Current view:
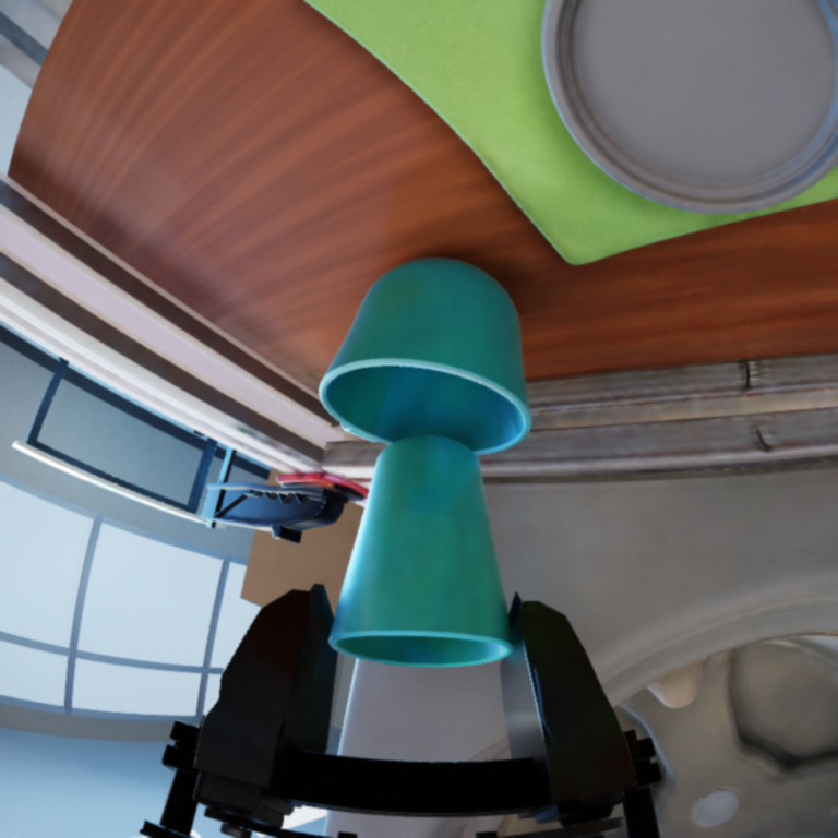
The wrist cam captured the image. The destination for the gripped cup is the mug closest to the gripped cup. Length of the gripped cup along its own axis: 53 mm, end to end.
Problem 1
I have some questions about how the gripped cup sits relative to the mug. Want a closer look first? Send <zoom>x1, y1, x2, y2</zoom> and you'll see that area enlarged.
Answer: <zoom>200, 270, 620, 690</zoom>
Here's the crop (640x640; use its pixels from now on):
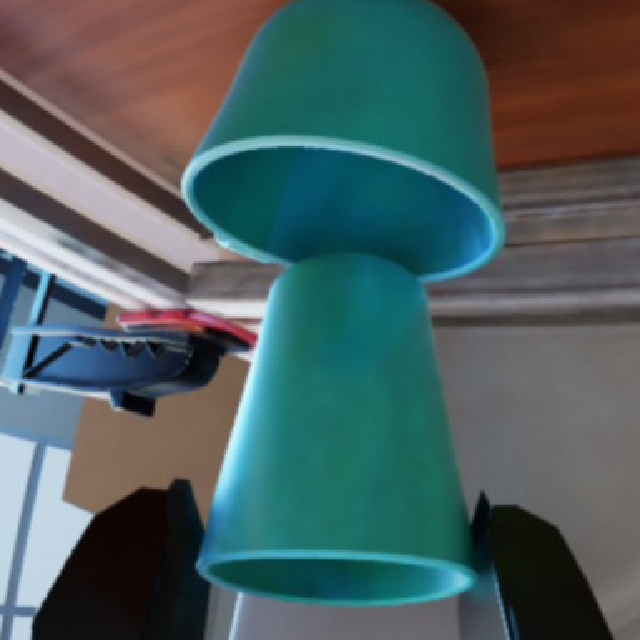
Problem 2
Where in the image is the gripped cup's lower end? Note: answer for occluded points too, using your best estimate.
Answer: (348,300)
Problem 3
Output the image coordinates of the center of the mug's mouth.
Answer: (340,228)
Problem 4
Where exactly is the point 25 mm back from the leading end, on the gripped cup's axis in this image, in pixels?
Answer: (343,420)
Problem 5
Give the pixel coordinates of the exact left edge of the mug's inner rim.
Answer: (192,202)
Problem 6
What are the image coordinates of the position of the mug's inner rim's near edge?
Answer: (350,153)
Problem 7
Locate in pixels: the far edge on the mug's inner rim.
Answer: (333,276)
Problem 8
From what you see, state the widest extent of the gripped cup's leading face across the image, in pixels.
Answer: 159
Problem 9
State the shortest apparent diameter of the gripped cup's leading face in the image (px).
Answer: 93
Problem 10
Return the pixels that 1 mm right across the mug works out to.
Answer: 5.6
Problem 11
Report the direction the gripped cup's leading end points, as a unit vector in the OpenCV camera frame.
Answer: [0.04, -0.74, 0.67]
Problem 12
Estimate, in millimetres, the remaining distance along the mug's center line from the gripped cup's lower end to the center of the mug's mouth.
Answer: 10 mm
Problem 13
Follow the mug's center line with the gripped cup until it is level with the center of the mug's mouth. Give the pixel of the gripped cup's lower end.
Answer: (356,253)
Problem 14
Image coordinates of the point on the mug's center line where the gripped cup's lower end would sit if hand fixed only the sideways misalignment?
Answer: (330,279)
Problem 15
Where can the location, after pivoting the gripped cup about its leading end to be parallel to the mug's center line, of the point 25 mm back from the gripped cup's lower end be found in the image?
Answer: (325,431)
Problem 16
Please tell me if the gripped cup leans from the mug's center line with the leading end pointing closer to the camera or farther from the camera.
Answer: farther
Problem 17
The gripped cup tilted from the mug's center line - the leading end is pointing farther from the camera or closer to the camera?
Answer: farther
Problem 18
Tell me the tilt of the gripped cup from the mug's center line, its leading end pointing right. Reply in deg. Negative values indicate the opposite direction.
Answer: -6
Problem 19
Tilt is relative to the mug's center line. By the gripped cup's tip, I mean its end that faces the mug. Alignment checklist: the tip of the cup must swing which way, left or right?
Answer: right
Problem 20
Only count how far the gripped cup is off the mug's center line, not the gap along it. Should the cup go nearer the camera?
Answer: Yes
